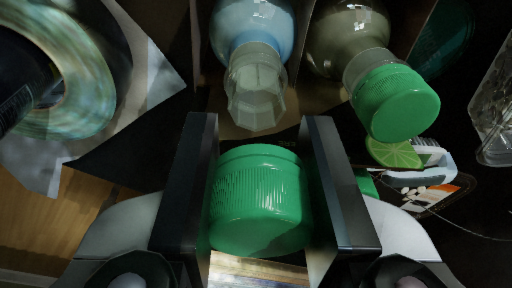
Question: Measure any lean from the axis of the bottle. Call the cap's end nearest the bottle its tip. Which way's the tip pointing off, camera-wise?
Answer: Toward the camera.

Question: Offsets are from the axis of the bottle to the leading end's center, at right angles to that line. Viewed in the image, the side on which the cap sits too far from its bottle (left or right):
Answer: Left

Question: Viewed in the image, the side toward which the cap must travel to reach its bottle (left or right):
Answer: Right

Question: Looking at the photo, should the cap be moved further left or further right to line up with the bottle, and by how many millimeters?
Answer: Further right, 0.6 mm
